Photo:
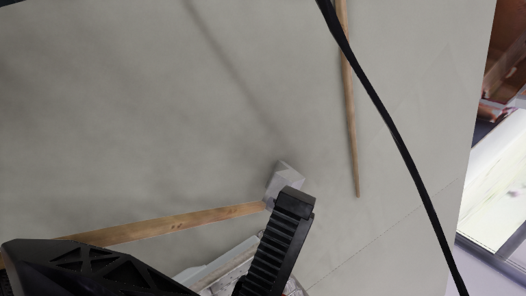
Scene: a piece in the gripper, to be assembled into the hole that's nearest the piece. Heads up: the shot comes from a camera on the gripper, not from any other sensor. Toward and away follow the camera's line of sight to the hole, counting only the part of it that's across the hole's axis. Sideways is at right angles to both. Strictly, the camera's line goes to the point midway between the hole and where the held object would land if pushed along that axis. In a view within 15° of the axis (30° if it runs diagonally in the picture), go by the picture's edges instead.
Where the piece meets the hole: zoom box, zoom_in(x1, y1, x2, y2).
zoom_in(210, 150, 310, 250)
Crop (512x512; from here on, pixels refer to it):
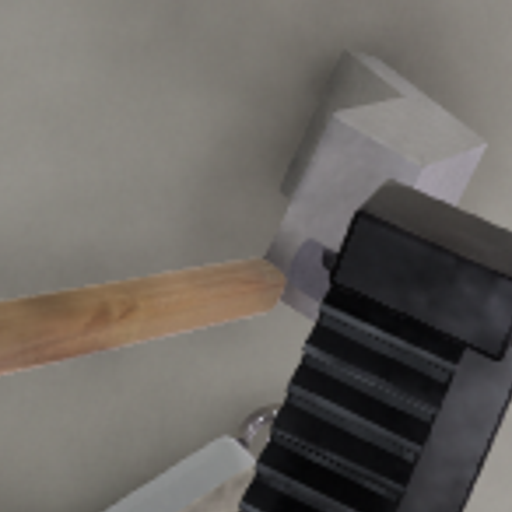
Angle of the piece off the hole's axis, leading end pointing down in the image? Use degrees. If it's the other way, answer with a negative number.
7
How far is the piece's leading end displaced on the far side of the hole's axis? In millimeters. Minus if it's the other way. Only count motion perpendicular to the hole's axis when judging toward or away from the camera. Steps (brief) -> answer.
Leading end at (268, 283), hole at (316, 271)
Gap along the axis ≈ 1.1 mm
Pushed straight in, it lands at (270, 282)
Its miss has a component of 46.4 px away from the camera
Scale that way ≈ 5.67 px/mm
Offset = 46.4 / 5.67 = 8.2 mm
So: 8.2
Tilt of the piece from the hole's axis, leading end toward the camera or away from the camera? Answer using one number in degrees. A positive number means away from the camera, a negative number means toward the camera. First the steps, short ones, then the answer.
If it were straight, the piece would be seen about 27° from end-on
It's seen about 34° from end-on
Its back end leans 34 - 27 = 7° away from the camera, so its leading end points toward the camera
So: -7
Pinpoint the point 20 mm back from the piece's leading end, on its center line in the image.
(192, 298)
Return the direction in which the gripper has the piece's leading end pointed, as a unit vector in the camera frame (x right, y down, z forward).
[0.55, 0.06, 0.83]
